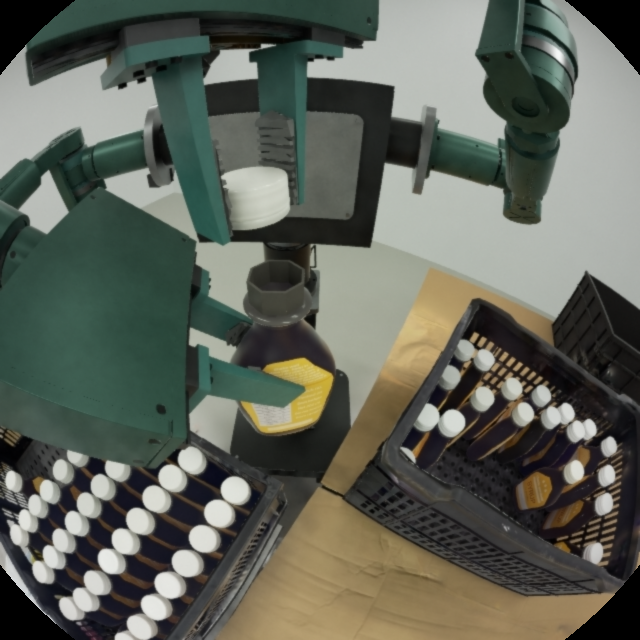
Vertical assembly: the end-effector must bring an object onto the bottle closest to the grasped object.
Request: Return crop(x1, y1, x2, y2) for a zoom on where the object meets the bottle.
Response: crop(160, 120, 360, 320)
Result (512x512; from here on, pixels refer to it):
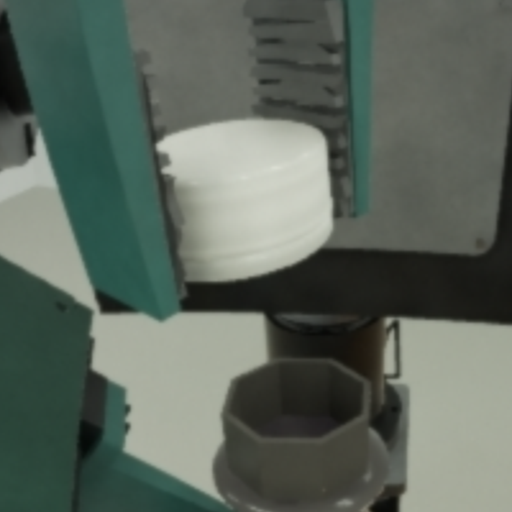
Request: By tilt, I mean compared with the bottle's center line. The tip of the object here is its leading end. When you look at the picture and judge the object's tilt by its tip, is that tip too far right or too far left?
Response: The tip is too far right.
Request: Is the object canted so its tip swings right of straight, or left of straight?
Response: Right
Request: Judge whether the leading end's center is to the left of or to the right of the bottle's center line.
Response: left
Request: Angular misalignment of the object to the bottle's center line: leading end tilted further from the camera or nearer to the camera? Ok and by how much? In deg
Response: further, 2°
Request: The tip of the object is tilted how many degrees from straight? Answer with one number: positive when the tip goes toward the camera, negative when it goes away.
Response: -2°
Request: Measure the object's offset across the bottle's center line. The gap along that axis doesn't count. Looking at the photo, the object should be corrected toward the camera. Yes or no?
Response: Yes
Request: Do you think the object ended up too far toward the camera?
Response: No
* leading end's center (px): (235, 236)
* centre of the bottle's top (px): (297, 395)
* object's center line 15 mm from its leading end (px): (225, 164)
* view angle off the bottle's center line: 55°
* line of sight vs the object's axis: 66°
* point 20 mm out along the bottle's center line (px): (293, 308)
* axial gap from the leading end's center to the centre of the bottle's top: 31.1 mm
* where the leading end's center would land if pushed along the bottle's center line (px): (247, 371)
